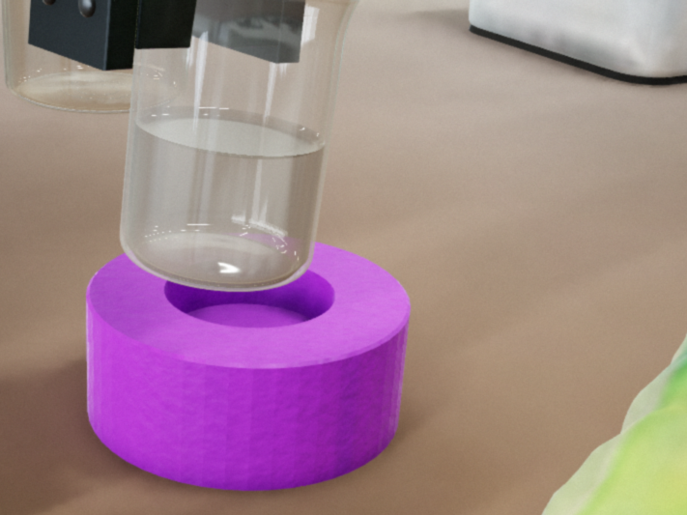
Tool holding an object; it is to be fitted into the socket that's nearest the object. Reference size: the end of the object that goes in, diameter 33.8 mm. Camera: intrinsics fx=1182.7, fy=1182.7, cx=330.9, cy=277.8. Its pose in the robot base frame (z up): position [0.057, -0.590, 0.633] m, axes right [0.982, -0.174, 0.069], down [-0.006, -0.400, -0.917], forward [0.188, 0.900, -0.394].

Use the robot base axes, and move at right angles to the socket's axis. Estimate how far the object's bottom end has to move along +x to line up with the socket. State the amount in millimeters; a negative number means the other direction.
10.0

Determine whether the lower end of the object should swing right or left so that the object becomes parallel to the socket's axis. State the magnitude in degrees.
Right, 4.4 degrees

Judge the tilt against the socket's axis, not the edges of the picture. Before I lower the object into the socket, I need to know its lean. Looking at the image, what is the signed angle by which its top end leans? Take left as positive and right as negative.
-4.4°

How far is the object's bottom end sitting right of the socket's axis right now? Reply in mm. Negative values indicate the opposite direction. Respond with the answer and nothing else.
-6.8

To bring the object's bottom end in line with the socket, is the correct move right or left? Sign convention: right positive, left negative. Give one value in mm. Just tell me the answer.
6.8

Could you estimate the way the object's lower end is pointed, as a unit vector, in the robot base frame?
[-0.08, -0.04, -1.00]

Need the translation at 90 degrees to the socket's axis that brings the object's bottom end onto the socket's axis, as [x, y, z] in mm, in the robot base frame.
[10.0, 26.7, 0.0]

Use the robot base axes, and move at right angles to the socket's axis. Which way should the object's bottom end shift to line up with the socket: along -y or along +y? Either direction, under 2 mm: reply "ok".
+y

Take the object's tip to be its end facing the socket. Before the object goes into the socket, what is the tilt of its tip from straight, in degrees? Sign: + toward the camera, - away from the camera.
+3.1°

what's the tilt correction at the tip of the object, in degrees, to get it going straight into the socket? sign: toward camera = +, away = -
-3.1°

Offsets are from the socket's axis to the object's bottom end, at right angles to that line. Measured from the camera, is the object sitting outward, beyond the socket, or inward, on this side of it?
Inward

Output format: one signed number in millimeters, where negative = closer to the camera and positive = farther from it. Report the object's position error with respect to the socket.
-27.7

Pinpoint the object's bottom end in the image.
(215, 262)

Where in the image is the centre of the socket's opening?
(250, 290)

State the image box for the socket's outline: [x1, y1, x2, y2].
[164, 258, 335, 327]

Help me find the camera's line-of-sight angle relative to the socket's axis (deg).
66.0 degrees

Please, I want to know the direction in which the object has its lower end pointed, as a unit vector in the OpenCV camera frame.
[-0.14, 0.93, 0.34]

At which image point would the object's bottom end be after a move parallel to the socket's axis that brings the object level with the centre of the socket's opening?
(212, 351)

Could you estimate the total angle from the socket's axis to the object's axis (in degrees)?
5.4 degrees

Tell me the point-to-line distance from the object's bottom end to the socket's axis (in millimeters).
28.5 mm
